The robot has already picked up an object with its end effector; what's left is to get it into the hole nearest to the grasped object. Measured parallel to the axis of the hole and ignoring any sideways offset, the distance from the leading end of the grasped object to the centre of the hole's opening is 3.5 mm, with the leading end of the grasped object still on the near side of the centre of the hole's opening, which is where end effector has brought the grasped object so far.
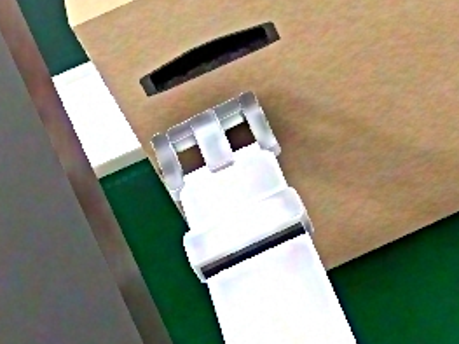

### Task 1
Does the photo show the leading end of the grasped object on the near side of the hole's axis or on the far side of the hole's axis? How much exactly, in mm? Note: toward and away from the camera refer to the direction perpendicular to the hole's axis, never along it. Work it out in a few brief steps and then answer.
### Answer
Leading end at (203, 114), hole at (208, 56)
Gap along the axis ≈ 3.5 mm
Pushed straight in, it lands at (199, 105)
Its miss has a component of 43.9 px to the far side
Scale that way ≈ 4.82 px/mm
Offset = 43.9 / 4.82 = 9.1 mm
Answer: 9.1 mm to the far side
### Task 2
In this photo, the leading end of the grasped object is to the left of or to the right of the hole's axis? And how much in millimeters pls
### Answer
4.2 mm left
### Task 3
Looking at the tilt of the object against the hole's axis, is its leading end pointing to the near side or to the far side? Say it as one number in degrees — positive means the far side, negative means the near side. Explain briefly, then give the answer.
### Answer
Leading end at (203, 114)
50 mm back along its center line: (262, 292)
If it were straight, that would be at (254, 278)
The difference has a component of 15.9 px to the far side
At about 4.96 px/mm, that's 15.9 / 4.96 = 3.2 mm
Its back end leans asin(3.2 / 50) = 4° that way, so its leading end points to the near side
Answer: -4
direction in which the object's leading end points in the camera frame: [-0.33, -0.64, 0.69]
